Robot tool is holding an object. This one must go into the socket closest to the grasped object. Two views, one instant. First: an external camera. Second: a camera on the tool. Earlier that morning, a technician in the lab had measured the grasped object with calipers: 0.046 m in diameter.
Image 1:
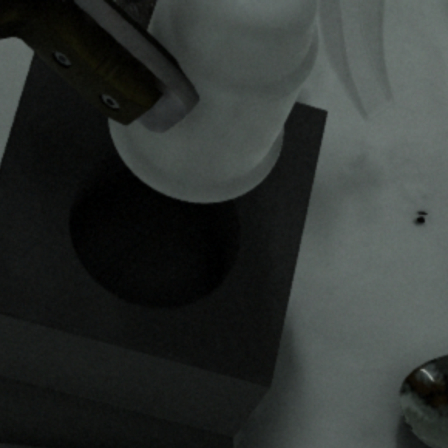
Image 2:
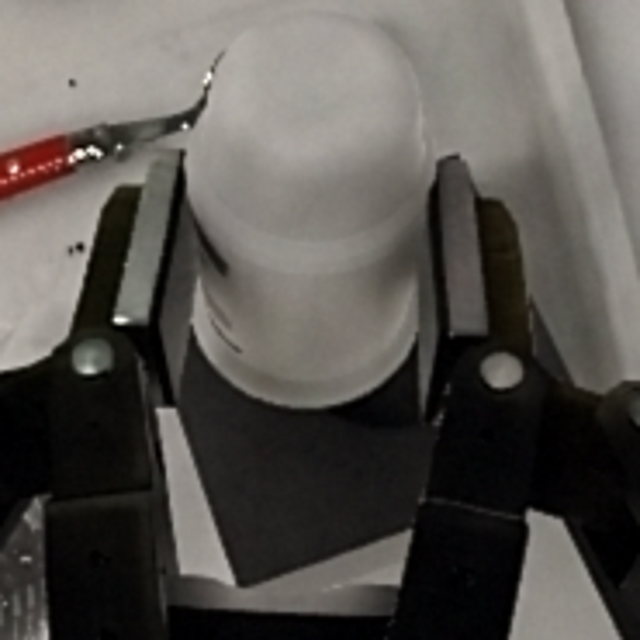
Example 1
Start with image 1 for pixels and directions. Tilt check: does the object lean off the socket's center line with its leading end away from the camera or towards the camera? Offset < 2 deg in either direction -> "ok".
ok
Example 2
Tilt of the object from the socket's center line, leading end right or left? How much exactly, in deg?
0 deg
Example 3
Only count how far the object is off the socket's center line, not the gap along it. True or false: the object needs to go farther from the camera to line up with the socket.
False
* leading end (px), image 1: (196, 121)
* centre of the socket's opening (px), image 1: (155, 226)
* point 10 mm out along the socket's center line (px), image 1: (162, 211)
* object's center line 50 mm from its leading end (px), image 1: (239, 25)
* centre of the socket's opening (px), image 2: (386, 331)
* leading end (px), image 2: (306, 298)
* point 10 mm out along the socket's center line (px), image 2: (390, 312)
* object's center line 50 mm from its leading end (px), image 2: (311, 154)
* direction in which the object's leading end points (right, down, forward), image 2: [-0.05, 0.45, 0.89]
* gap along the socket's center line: 27.3 mm
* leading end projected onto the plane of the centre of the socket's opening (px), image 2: (305, 351)
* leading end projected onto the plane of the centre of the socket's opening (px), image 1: (176, 167)
